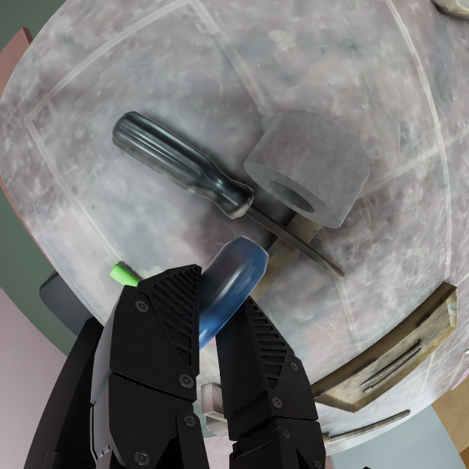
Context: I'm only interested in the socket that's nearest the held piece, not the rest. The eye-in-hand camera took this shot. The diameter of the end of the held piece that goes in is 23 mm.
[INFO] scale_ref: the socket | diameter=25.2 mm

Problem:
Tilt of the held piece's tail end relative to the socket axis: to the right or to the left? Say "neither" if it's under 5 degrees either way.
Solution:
neither
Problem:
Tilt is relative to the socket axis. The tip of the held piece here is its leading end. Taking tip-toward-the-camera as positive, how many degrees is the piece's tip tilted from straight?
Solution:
9 degrees
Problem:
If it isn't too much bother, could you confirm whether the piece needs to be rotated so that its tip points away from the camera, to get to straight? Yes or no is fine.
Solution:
Yes
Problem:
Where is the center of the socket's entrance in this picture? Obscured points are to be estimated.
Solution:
[290, 196]
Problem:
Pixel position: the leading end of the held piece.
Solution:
[256, 243]
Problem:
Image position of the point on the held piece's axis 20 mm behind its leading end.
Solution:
[231, 276]
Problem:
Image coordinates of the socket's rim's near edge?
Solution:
[294, 191]
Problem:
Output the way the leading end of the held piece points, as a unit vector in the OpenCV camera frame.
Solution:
[0.58, -0.79, -0.20]
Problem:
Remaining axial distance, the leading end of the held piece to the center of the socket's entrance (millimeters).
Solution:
26.0 mm
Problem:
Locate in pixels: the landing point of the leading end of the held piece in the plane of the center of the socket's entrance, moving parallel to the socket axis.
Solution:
[287, 196]
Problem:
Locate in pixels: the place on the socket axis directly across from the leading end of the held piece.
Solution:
[259, 244]
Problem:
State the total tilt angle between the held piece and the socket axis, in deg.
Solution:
9
